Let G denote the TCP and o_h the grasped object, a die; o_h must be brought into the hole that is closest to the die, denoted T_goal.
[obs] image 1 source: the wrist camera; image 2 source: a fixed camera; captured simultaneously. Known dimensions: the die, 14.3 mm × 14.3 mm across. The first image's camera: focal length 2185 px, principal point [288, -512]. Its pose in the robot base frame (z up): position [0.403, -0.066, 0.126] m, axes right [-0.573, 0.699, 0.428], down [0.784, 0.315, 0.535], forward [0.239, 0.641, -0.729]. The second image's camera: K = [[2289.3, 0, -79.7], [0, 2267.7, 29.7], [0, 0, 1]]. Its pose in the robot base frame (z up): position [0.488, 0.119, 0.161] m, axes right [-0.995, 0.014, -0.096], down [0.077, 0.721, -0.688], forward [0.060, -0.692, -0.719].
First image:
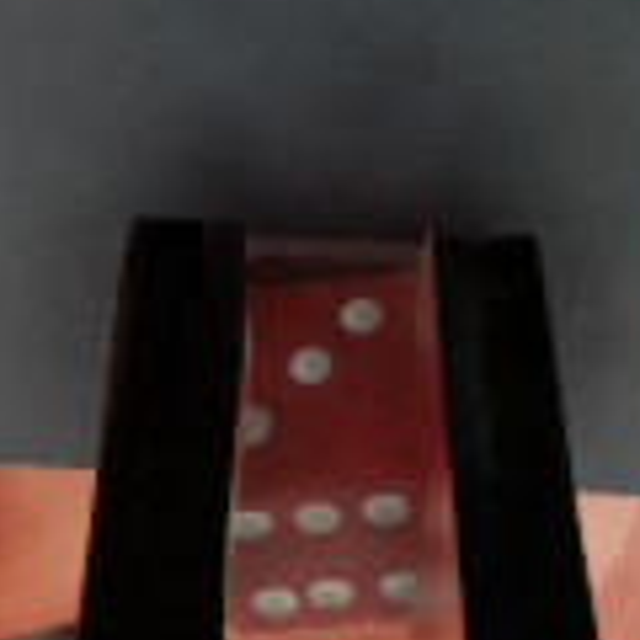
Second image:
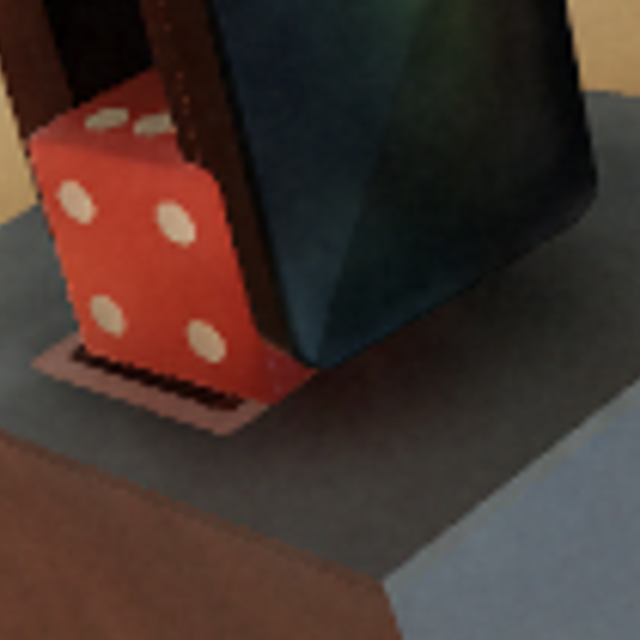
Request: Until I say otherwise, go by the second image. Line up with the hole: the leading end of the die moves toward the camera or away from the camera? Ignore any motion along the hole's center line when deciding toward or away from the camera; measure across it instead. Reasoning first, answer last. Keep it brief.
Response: The second image: leading end at [255, 318], hole at [236, 319]
The first image: leading end at [323, 355], hole at [283, 336]
Let g be the gap along the axis, d the offset away from the second image's camera, and s the offset to the right in the second image
s ≈ 1.1 mm
In the second image it looks -0.3 mm out along the axis: 0.89 g + 0.45 d = -0.3
In the first image it looks 2.6 mm across the axis (right is positive): -0.88 d + 0.48 s = 2.6
Solving: g = 0.9 mm, d = -2.4 mm
=> away
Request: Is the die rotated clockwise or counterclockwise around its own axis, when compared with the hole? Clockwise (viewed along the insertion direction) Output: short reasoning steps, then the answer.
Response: Across its leading end, its midline runs from [174, 383] to [332, 257]
Matched to the hole, that would run from [163, 379] to [344, 261]
So it's rolled about 7° counterclockwise
=> counterclockwise
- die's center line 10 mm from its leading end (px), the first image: [325, 494]
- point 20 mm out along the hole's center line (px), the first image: [255, 633]
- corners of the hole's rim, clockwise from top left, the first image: [160, 251], [398, 261], [400, 417], [175, 406]
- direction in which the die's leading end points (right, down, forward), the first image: [0.00, -0.49, 0.87]
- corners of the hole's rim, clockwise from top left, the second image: [62, 357], [243, 238], [417, 280], [228, 413]
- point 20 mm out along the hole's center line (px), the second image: [133, 10]
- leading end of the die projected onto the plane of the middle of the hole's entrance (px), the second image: [260, 332]
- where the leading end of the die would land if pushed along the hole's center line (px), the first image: [324, 343]
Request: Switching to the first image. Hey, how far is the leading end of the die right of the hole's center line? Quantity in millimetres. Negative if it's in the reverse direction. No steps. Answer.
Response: +2.6
